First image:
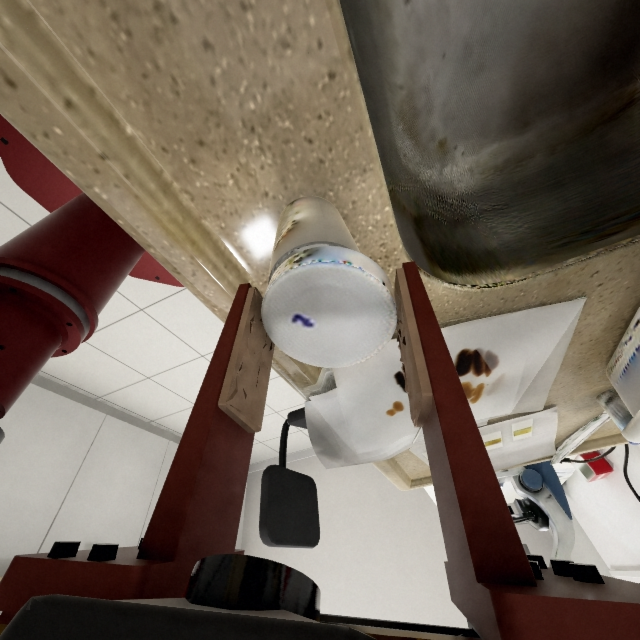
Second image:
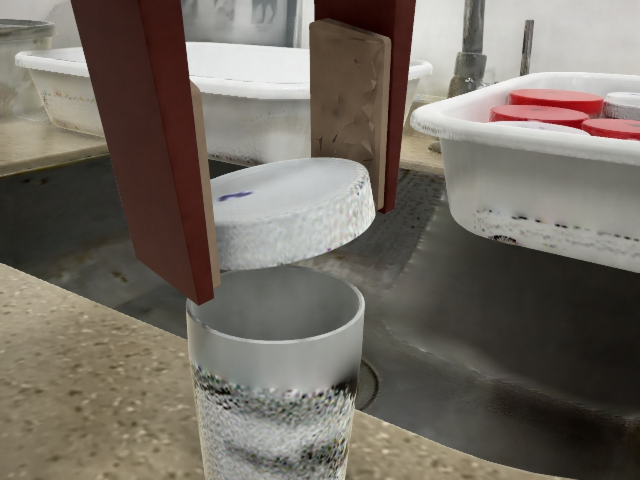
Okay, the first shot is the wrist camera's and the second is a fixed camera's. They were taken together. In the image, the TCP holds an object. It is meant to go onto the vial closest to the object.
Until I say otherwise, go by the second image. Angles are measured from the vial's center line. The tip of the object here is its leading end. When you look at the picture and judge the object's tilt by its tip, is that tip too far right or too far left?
The tip is too far right.
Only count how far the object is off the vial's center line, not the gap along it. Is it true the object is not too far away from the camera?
No
